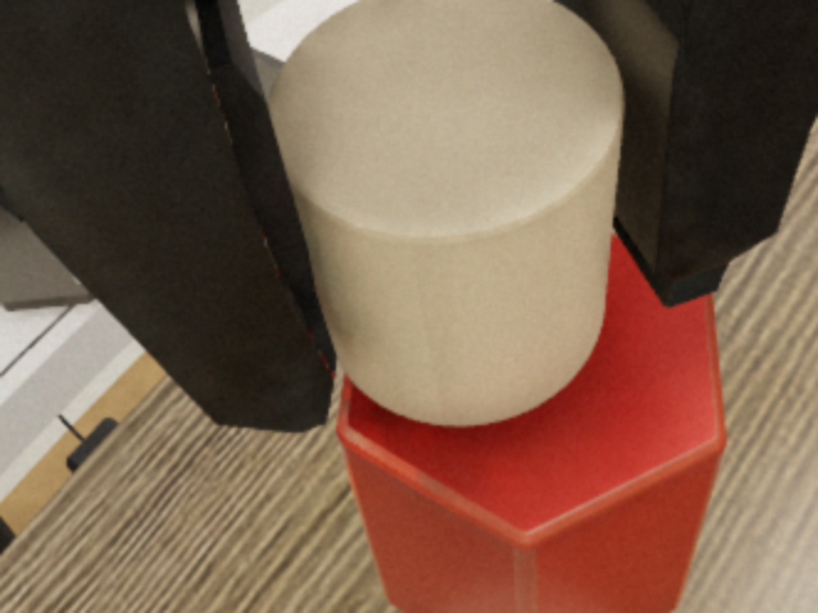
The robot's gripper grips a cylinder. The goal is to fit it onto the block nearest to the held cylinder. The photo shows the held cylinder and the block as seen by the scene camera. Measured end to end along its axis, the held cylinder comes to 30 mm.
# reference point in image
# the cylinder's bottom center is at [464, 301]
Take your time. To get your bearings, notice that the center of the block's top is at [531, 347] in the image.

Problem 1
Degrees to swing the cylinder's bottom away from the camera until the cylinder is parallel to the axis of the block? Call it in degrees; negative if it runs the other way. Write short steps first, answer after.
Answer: Bottom at [464, 301]
20 mm back along its center line: [450, 172]
If it were straight, that would be at [457, 151]
The difference has a component of 20.2 px toward the camera
At about 7.76 px/mm, that's 20.2 / 7.76 = 2.6 mm
Its back end leans asin(2.6 / 20) = 7° that way, so its bottom points away from the camera
=> -7
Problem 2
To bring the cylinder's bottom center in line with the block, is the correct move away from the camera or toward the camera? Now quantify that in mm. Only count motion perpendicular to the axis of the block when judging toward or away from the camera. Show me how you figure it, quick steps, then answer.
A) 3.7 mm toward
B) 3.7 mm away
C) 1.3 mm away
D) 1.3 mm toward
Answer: Bottom at [464, 301], block at [531, 347]
Gap along the axis ≈ 2.9 mm
Pushed straight on, it lands at [465, 320]
Its miss has a component of 28.6 px away from the camera
Scale that way ≈ 7.66 px/mm
Offset = 28.6 / 7.66 = 3.7 mm
=> A
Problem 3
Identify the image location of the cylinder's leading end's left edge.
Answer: [326, 306]
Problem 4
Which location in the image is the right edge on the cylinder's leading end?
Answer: [603, 296]
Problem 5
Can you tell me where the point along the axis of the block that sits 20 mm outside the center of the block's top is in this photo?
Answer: [533, 204]
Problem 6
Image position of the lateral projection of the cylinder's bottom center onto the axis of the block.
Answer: [531, 328]
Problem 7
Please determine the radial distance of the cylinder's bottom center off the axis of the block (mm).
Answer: 7.7
